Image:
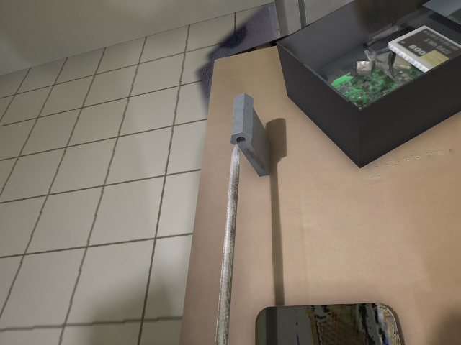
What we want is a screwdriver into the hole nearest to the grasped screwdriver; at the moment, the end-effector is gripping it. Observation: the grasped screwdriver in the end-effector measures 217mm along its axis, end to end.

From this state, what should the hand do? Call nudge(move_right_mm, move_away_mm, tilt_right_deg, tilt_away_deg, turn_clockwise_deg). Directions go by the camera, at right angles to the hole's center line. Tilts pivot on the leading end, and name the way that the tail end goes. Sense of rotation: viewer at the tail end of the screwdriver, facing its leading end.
nudge(2.5, -0.2, 0, 3, 0)

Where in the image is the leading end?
(236, 145)

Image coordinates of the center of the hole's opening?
(241, 140)

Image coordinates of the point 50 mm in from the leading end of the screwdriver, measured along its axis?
(232, 210)

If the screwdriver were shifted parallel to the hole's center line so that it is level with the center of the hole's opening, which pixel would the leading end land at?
(237, 140)

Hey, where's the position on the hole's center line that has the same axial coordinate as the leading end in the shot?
(240, 145)

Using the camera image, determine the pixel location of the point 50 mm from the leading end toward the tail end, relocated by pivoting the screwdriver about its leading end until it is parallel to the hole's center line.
(232, 212)

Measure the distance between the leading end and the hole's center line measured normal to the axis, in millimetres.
2.5 mm
